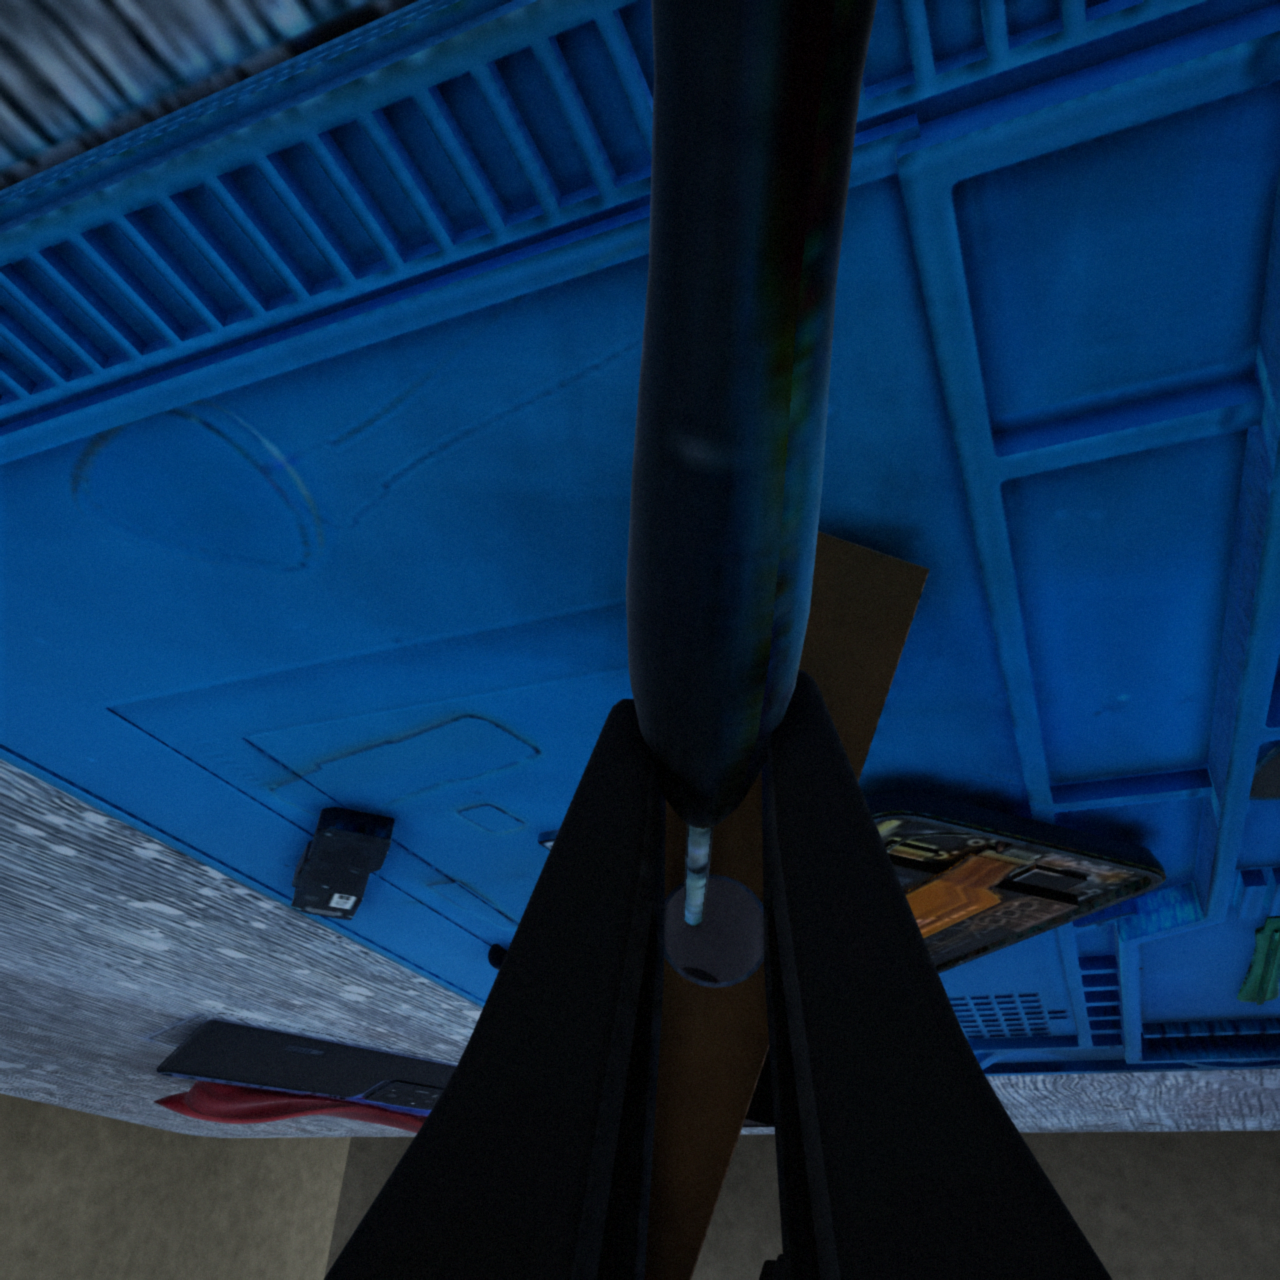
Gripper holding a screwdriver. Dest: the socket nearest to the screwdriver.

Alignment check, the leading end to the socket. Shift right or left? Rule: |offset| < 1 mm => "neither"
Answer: Right
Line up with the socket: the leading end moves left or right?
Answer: Right
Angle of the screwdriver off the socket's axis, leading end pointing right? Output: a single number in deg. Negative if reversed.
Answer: 3
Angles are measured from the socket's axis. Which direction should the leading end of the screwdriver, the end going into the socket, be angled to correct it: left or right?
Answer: left
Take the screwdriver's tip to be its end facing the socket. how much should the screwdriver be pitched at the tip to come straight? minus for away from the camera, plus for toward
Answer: +2°
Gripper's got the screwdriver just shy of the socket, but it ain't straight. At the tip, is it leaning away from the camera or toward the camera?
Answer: Away
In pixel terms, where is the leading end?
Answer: (693, 922)
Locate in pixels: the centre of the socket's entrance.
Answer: (713, 929)
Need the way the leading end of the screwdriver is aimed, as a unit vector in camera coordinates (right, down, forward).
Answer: [0.02, 0.54, 0.84]
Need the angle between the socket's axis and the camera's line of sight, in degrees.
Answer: 19 degrees
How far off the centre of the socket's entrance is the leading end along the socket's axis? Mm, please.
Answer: 0.9 mm
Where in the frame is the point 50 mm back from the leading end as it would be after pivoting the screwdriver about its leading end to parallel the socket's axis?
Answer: (747, 702)
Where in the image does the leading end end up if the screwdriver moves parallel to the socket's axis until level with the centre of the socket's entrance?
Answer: (692, 925)
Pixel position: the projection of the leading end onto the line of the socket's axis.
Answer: (714, 926)
